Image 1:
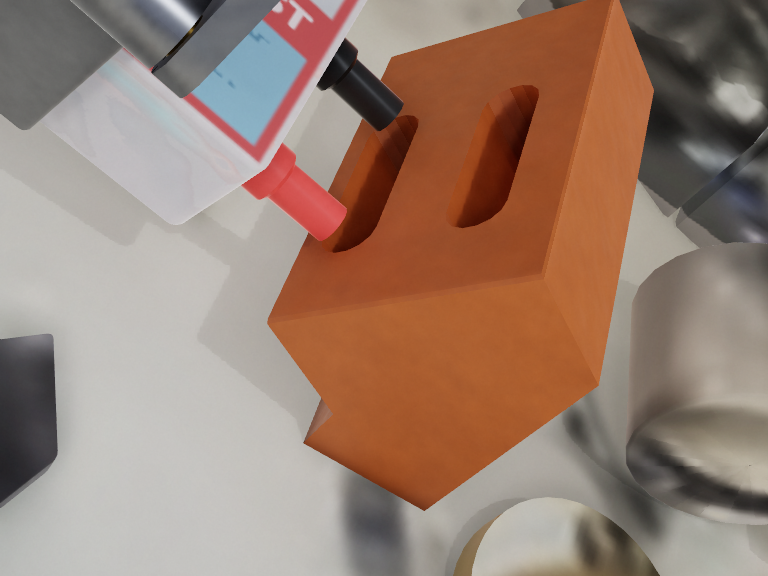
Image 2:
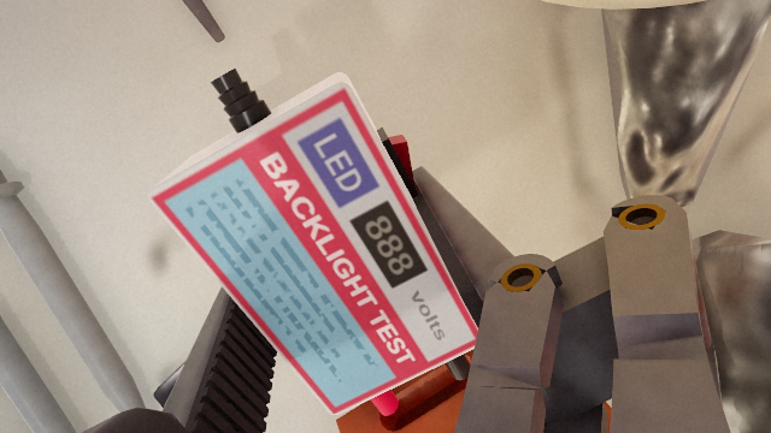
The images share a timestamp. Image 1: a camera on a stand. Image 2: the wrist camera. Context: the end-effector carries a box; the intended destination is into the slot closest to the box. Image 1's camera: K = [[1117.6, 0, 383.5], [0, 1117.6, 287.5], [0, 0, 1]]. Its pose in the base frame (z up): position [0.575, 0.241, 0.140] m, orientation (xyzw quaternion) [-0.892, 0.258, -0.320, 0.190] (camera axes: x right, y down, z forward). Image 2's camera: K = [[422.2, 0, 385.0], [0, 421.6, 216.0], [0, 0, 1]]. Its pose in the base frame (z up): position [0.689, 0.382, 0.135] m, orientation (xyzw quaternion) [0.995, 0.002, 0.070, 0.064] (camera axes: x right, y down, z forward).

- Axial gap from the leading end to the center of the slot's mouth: 3.4 mm
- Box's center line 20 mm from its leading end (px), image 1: x=285, y=100
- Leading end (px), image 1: x=362, y=168
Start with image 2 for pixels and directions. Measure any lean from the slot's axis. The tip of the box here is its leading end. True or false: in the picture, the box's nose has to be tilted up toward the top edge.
True
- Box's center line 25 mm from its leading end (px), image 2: x=394, y=342
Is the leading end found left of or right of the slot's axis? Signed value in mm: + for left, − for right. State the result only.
+0.5
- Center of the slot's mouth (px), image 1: x=372, y=179
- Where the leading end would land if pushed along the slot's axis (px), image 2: x=427, y=391
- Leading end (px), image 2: x=425, y=388
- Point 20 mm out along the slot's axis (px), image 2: x=413, y=371
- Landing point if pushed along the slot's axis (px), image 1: x=370, y=181
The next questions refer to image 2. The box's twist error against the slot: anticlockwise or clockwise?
The twist error is clockwise.
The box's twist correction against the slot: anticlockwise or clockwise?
The twist correction is anticlockwise.
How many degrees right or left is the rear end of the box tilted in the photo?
9° left.
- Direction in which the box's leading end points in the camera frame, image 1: [0.72, 0.60, 0.36]
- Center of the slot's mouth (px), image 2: x=429, y=392
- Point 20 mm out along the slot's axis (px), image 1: x=323, y=98
